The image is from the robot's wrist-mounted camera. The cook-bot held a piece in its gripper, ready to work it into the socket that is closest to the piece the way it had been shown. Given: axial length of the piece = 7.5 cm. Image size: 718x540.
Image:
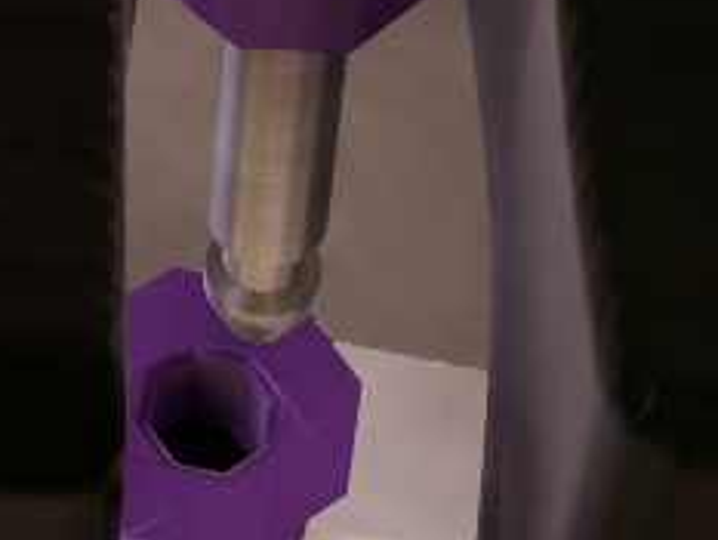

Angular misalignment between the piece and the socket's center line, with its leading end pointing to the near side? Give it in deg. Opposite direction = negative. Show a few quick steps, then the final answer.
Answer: If it were straight, the piece would be seen about 30° from end-on
It's seen about 35° from end-on
Its rear end leans 35 - 30 = 5° to the far side, so its leading end points to the near side
Answer: +5
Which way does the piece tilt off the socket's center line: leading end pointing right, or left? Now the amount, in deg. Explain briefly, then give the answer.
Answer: Leading end at (258, 320)
30 mm back along its center line: (284, 38)
If it were straight, that would be at (314, 76)
The difference has a component of 36.6 px left
At about 16.19 px/mm, that's 36.6 / 16.19 = 2.3 mm
Its rear end leans asin(2.3 / 30) = 4° that way, so its leading end points right
Answer: Right, 4 degrees
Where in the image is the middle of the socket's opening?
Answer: (210, 410)
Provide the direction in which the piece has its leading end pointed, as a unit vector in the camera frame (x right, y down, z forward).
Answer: [-0.04, 0.74, 0.67]
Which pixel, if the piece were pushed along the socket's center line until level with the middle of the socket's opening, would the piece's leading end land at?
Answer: (237, 415)
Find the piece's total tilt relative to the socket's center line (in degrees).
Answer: 6 degrees
